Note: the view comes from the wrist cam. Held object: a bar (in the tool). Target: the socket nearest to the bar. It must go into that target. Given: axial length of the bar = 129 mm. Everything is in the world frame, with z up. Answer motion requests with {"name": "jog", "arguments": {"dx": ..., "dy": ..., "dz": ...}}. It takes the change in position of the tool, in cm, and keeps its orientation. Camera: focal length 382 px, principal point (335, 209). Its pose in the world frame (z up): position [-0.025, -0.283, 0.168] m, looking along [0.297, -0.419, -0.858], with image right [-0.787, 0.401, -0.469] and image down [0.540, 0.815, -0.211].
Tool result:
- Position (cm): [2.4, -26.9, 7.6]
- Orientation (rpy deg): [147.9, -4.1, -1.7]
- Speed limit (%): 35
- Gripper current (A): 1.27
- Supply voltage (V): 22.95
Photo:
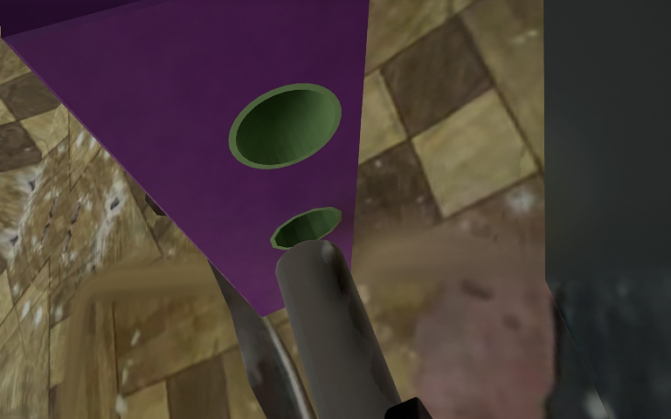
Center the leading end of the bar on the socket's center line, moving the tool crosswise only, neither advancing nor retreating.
{"name": "jog", "arguments": {"dx": -0.2, "dy": 0.0, "dz": -0.4}}
